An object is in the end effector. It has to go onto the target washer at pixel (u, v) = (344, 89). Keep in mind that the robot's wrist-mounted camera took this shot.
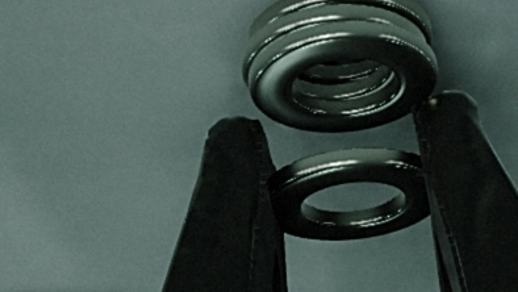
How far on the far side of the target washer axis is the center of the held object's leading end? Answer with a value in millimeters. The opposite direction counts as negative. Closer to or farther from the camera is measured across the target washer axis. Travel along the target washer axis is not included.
+8.1
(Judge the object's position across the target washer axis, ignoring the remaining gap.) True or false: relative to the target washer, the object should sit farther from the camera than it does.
False
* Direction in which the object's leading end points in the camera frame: [-0.11, -0.84, 0.53]
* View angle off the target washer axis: 59°
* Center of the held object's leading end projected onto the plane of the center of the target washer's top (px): (346, 127)
